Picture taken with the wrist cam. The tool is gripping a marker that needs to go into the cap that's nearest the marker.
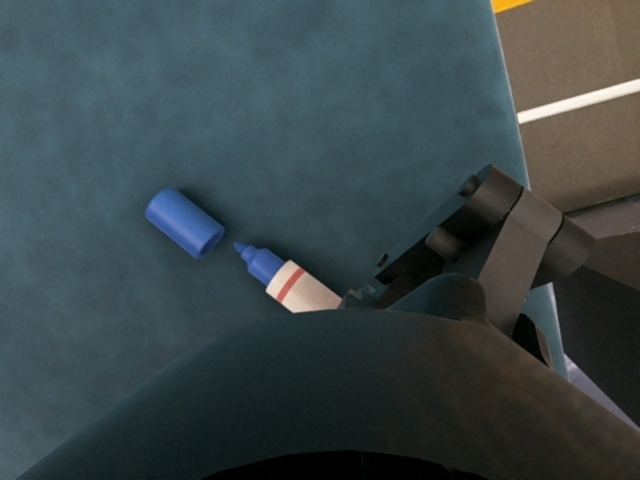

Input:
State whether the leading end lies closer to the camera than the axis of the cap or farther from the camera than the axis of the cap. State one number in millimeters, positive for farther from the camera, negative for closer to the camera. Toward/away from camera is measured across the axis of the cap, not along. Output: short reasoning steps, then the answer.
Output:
Leading end at (234, 242), cap at (211, 243)
Gap along the axis ≈ 8.3 mm
Pushed straight in, it lands at (220, 231)
Its miss has a component of 0.8 px closer to the camera
Scale that way ≈ 0.48 px/mm
Offset = 0.8 / 0.48 = 1.7 mm
Answer: -1.7
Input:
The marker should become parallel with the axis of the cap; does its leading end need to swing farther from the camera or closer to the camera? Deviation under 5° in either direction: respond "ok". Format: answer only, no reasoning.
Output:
Closer
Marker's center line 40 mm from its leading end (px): (303, 295)
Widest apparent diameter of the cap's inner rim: 31 px
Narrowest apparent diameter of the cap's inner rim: 7 px
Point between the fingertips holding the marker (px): (350, 332)
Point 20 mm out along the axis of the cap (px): (244, 270)
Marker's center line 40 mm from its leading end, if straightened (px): (302, 297)
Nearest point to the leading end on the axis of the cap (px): (225, 255)
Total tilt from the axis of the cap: 7°
